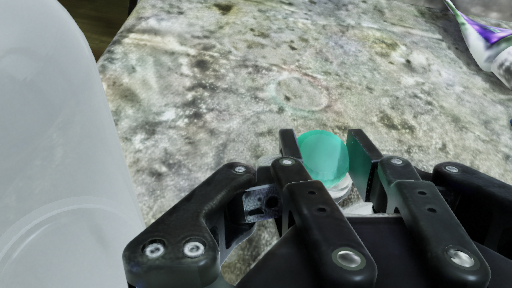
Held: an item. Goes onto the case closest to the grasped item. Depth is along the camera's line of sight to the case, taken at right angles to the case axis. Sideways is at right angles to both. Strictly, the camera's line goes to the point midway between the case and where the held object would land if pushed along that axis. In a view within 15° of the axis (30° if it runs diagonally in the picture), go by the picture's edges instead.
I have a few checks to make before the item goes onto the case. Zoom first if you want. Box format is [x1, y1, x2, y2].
[240, 110, 360, 230]
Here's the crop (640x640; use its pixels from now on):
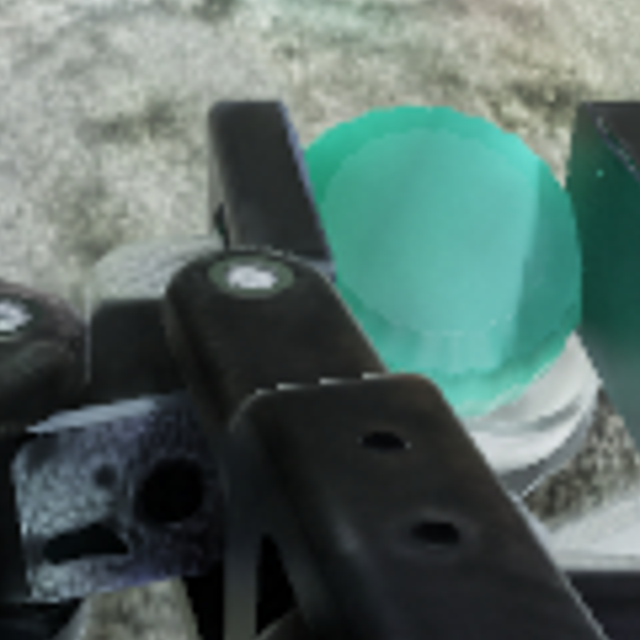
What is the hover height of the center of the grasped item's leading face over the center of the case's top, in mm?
7 mm
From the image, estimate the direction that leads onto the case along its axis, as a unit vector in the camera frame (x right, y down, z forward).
[-0.12, 0.62, 0.77]
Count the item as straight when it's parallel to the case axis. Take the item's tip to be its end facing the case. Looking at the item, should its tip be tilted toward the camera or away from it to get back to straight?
toward
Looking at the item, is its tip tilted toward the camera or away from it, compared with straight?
away
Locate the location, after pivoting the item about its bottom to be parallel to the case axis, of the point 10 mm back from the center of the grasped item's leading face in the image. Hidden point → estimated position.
(441, 213)
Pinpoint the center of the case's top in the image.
(479, 321)
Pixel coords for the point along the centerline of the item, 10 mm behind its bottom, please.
(434, 229)
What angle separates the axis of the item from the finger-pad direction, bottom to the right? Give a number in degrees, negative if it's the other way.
-1
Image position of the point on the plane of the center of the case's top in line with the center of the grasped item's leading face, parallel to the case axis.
(395, 313)
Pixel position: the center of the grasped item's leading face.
(413, 274)
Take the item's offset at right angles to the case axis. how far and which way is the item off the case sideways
8 mm left
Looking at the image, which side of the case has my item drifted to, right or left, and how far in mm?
Left, 8 mm
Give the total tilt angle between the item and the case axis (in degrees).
12°
